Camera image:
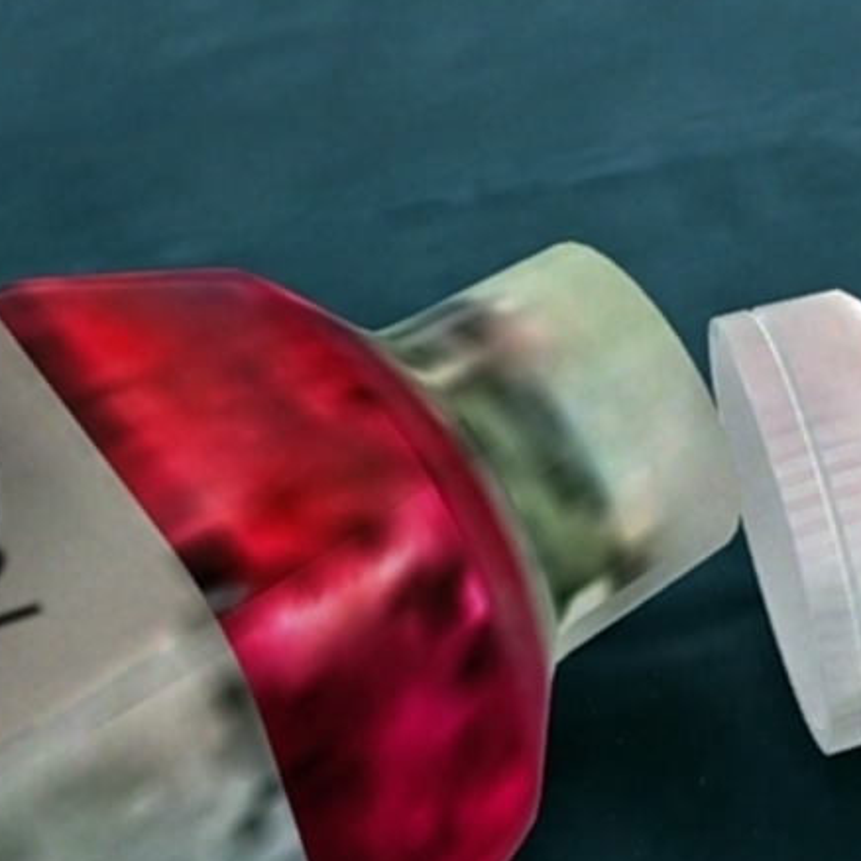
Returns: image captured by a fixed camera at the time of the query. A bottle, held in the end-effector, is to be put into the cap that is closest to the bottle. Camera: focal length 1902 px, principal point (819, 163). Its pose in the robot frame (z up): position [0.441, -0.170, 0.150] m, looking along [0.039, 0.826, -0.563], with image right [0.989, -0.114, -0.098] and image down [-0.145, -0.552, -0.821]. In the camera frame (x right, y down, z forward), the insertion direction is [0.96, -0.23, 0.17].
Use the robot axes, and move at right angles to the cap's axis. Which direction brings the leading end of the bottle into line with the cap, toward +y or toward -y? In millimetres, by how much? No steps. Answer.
-y, 21.1 mm

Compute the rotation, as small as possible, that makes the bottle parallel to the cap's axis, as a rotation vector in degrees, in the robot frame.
[0, -1, -24]

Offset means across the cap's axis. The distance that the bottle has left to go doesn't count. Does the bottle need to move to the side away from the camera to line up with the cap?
No

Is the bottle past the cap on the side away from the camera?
Yes

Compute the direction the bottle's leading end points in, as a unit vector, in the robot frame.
[0.84, 0.54, -0.01]

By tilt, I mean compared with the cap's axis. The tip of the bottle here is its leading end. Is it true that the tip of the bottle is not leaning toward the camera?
Yes

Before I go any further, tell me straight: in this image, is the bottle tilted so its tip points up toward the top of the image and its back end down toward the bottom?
Yes

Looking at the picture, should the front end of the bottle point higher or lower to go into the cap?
lower
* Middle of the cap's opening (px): (768, 532)
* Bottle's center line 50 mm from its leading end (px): (152, 677)
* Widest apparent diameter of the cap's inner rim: 400 px
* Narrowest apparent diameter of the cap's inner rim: 38 px
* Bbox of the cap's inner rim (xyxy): [718, 341, 824, 729]
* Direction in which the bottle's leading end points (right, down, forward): [0.77, -0.42, 0.49]
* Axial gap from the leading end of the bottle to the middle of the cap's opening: 7.6 mm
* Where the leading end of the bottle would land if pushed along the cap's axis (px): (713, 375)
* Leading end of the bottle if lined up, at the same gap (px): (685, 555)
